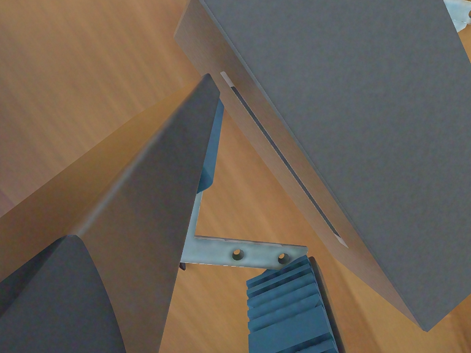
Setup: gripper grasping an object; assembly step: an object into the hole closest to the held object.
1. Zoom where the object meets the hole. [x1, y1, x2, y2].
[140, 30, 390, 280]
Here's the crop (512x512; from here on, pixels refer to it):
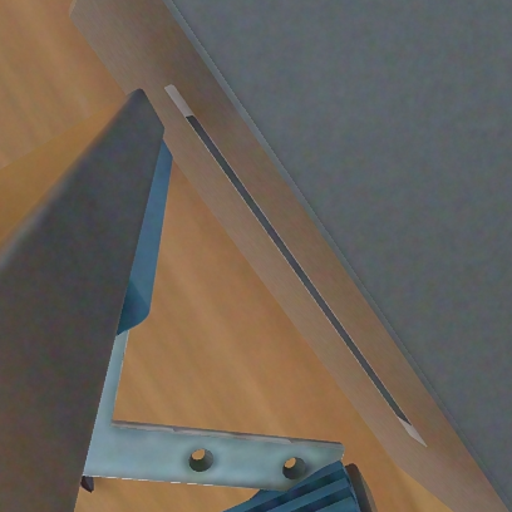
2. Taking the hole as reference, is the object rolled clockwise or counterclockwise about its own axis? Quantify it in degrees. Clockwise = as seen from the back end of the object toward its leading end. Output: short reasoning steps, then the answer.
Across its leading end, its midline runs from (154, 157) to (346, 450)
Matched to the hole, that would run from (153, 157) to (349, 453)
So it's rolled about 2° clockwise
=> Clockwise, 2°
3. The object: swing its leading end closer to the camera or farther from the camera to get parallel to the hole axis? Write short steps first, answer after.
If it were straight, the object would be seen about 83° from end-on
It's seen about 85° from end-on
Its back end leans 85 - 83 = 2° farther from the camera, so its leading end points closer to the camera
=> Farther
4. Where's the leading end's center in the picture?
(259, 317)
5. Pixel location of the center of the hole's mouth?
(306, 282)
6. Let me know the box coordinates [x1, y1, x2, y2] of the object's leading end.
[153, 156, 349, 454]
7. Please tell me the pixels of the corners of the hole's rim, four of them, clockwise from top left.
(185, 116), (193, 115), (413, 427), (397, 416)
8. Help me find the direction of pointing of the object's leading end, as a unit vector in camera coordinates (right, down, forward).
[0.82, -0.57, 0.03]
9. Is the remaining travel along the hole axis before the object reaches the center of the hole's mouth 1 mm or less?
No
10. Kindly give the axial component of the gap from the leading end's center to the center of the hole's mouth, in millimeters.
7.9 mm
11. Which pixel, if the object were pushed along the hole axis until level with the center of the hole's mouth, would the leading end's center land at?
(305, 280)
